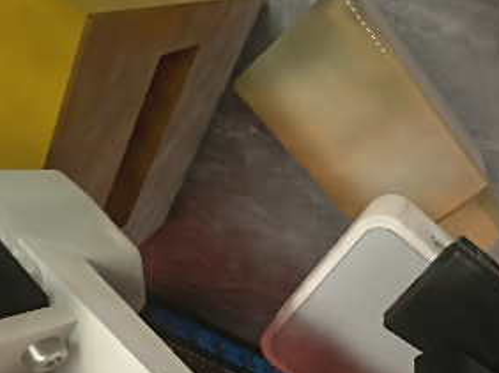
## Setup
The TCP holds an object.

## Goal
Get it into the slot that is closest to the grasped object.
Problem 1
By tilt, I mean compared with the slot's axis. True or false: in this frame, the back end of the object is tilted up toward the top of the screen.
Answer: False
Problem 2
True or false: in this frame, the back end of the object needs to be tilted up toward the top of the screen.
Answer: True
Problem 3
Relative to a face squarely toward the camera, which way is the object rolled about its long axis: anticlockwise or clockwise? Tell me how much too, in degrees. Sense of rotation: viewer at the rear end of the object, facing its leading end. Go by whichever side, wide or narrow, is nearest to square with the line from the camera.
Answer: 29.6° anticlockwise
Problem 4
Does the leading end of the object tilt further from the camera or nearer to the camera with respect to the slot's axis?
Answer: Further
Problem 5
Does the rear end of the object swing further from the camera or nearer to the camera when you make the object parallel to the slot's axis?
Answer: Further
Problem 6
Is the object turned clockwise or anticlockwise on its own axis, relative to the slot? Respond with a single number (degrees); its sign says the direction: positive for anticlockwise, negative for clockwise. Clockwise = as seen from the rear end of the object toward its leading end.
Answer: -1.5
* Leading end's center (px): (317, 267)
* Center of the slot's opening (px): (141, 154)
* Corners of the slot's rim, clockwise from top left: (160, 54), (201, 43), (127, 224), (85, 257)
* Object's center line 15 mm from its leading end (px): (352, 296)
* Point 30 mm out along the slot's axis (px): (229, 206)
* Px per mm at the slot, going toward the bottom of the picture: 3.2
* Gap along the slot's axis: 63.9 mm
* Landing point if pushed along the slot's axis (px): (132, 159)
